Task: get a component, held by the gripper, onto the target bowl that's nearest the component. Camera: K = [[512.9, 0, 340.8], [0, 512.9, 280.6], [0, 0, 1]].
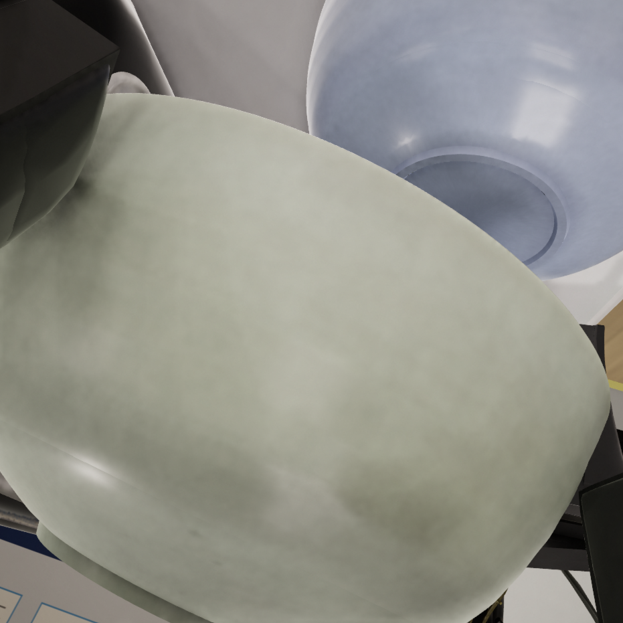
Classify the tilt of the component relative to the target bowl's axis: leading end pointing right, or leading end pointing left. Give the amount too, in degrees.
7° right
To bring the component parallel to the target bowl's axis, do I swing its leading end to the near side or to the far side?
far side
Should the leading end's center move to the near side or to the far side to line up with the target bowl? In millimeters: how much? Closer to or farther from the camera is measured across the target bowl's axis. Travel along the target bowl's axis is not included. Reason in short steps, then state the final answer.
Leading end at [301, 329], target bowl at [467, 224]
Gap along the axis ≈ 50.7 mm
Pushed straight on, it lands at [359, 178]
Its miss has a component of 15.7 px to the near side
Scale that way ≈ 2.36 px/mm
Offset = 15.7 / 2.36 = 6.7 mm
=> 6.7 mm to the far side
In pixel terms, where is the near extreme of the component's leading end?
[290, 117]
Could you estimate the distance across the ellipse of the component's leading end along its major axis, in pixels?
632
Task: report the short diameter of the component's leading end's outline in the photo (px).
253
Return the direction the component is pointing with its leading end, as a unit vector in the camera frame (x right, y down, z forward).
[0.40, -0.80, 0.45]
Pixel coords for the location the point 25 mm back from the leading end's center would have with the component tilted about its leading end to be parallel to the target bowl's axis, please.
[262, 431]
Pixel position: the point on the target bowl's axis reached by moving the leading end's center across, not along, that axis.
[434, 382]
